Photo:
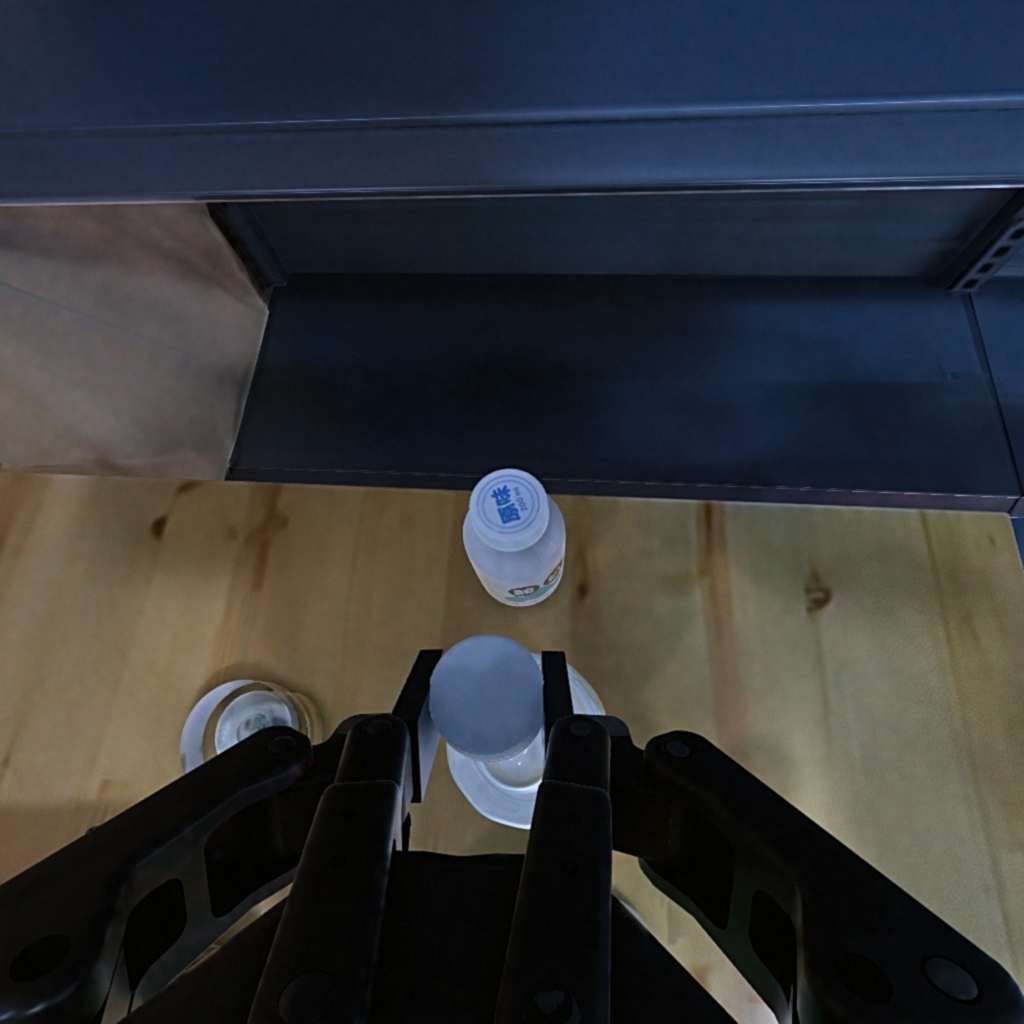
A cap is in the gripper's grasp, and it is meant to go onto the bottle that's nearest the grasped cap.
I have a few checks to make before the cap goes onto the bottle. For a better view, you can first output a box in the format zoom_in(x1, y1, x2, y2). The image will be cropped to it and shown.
zoom_in(370, 580, 630, 840)
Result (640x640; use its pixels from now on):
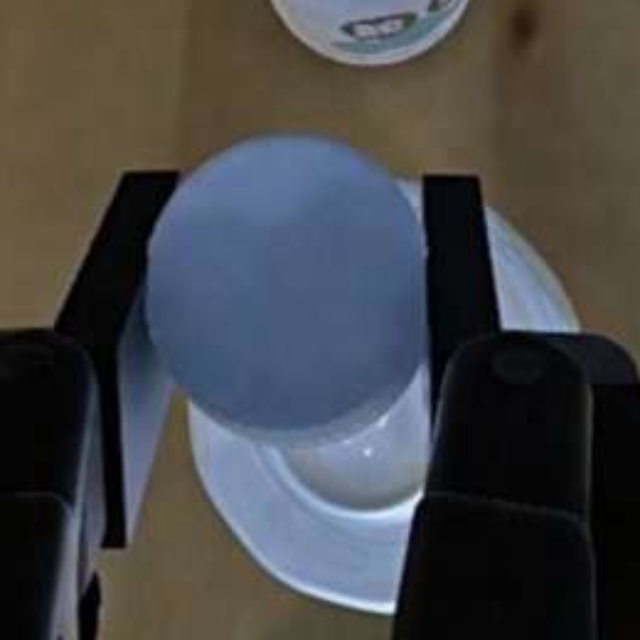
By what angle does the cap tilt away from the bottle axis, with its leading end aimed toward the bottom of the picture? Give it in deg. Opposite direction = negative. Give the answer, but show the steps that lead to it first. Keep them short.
Leading end at (297, 300)
10 mm back along its center line: (288, 281)
If it were straight, that would be at (288, 298)
The difference has a component of 16.6 px toward the top of the picture
At about 10.2 px/mm, that's 16.6 / 10.2 = 1.6 mm
Its rear end leans asin(1.6 / 10) = 9° that way, so its leading end points toward the bottom of the picture
Answer: +9
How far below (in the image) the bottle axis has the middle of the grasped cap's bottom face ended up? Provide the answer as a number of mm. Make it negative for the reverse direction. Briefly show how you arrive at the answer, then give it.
Leading end at (297, 300), bottle at (361, 403)
Gap along the axis ≈ 17.9 mm
Pushed straight on, it lands at (312, 303)
Its miss has a component of 99.8 px toward the top of the picture
Scale that way ≈ 8.87 px/mm
Offset = 99.8 / 8.87 = 11.3 mm
Answer: -11.3
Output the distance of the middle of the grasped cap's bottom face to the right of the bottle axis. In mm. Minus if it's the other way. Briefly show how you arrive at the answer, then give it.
Leading end at (297, 300), bottle at (361, 403)
Gap along the axis ≈ 17.9 mm
Pushed straight on, it lands at (312, 303)
Its miss has a component of 48.4 px to the left
Scale that way ≈ 8.26 px/mm
Offset = 48.4 / 8.26 = 5.9 mm
Answer: -5.9
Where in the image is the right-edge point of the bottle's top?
(465, 403)
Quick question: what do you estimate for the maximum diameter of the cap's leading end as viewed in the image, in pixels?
285 px
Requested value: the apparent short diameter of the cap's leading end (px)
270 px
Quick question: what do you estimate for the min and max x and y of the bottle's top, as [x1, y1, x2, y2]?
[258, 294, 465, 519]
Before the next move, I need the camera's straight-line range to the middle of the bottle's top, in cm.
17.6 cm
